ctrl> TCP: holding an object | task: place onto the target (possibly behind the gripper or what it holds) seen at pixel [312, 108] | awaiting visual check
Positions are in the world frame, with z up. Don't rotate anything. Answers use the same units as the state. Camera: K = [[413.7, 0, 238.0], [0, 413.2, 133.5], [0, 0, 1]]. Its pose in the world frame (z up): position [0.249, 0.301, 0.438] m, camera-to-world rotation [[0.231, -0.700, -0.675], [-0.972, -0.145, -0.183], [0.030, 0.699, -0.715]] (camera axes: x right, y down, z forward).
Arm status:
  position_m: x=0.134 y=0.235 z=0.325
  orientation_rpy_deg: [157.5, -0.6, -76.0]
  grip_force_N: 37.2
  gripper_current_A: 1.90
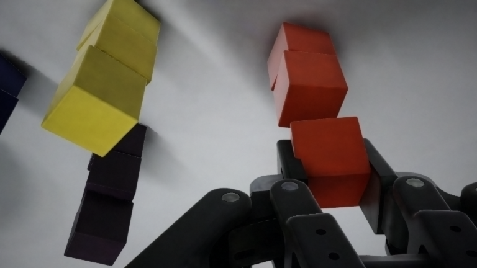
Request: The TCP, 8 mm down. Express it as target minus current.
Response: x=0.000 y=0.000 z=-0.008

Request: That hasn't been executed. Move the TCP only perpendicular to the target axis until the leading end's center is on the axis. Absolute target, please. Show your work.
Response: Now at x=0.134 y=0.235 z=0.325
Move by x=0.000 y=0.001 z=0.000
x: 0.134 + 0.000 = 0.134
y: 0.235 + 0.001 = 0.236
z: 0.325 + 0.000 = 0.325
Final answer: x=0.134 y=0.236 z=0.325

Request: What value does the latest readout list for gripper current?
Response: 1.90 A
